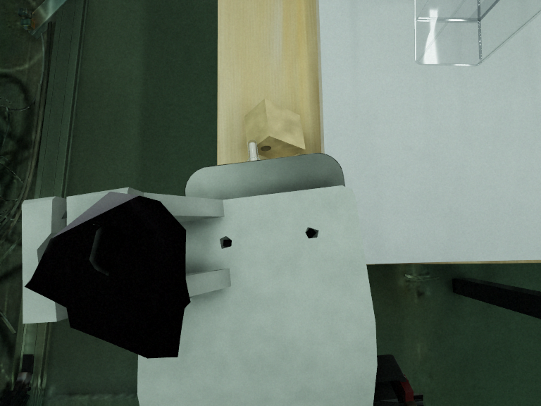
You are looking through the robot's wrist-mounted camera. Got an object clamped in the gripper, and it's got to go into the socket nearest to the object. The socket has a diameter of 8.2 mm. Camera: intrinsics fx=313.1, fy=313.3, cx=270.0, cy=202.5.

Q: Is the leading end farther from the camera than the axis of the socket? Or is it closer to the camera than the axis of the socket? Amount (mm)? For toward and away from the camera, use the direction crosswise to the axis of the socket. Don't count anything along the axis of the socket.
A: 12 mm closer

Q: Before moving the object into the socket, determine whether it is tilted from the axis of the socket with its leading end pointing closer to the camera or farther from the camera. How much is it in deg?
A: Unclear from this view: somewhere between 14 degrees closer and 15 degrees farther. I'd look again from closer, or from another side.

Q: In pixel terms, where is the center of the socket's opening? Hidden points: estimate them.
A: [265, 148]

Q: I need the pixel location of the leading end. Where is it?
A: [251, 141]

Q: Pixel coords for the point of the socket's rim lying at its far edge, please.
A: [266, 151]

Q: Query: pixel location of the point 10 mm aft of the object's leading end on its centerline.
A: [253, 153]

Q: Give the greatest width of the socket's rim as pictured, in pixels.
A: 11

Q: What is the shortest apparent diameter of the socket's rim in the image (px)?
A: 5

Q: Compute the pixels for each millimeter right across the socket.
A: 1.3

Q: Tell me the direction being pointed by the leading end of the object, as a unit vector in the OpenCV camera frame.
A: [-0.11, -0.90, 0.41]

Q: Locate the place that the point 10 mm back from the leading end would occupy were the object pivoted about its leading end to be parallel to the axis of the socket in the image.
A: [253, 153]

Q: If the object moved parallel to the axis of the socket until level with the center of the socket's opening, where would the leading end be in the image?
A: [251, 141]
